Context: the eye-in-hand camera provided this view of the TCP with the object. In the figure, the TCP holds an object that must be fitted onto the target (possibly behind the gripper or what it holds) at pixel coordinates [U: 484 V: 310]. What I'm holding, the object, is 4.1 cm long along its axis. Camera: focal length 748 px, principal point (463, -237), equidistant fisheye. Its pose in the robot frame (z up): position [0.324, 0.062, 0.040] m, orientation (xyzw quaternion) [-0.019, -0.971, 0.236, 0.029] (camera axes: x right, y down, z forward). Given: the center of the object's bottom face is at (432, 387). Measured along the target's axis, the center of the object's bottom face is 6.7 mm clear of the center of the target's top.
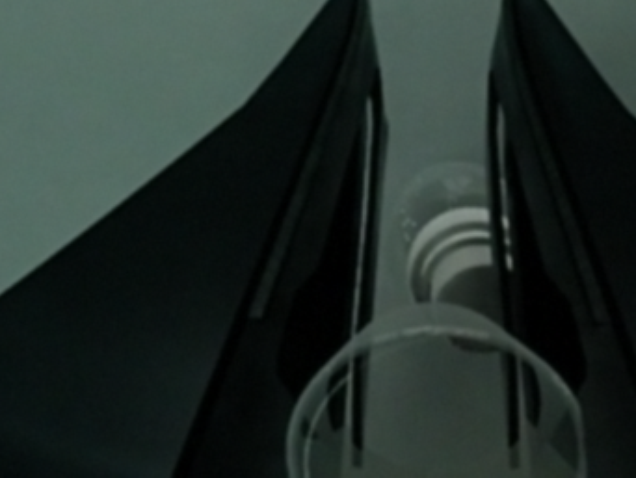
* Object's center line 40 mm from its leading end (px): (438, 458)
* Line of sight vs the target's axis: 15°
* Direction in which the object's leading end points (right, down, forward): [-0.05, 0.63, 0.78]
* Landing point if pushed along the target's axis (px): (431, 372)
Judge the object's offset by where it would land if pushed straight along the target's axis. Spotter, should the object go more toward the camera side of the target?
Yes
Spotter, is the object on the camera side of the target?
No
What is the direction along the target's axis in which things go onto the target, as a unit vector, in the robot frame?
[0.00, 0.00, -1.00]
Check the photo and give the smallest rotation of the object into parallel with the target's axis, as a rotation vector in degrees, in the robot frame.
[-12, 1, 0]
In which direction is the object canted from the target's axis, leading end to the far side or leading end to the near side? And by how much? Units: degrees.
Far side, 11°
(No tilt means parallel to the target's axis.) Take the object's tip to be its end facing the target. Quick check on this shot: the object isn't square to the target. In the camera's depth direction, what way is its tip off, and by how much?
Away from the camera, 11°
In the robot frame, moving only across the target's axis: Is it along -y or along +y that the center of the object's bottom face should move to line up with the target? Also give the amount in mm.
-y, 9 mm
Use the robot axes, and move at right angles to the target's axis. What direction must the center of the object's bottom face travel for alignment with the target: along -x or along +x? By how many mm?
-x, 7 mm
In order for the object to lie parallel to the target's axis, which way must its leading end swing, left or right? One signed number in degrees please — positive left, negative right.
-2
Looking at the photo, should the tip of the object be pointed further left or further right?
It should be pointed further right.
